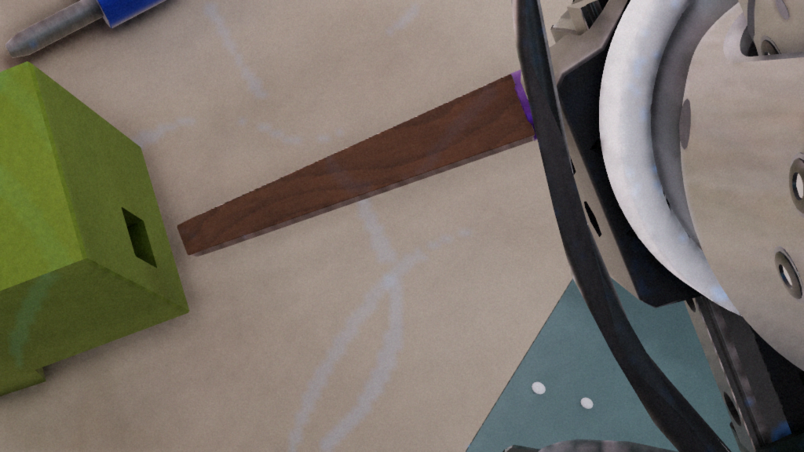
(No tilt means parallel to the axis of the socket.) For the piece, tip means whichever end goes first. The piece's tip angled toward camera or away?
toward

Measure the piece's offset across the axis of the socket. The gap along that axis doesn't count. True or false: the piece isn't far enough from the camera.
True

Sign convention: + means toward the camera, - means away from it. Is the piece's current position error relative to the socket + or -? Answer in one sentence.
The error is +.

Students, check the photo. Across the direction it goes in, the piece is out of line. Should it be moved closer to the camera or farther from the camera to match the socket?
Farther

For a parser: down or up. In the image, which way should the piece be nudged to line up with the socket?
up
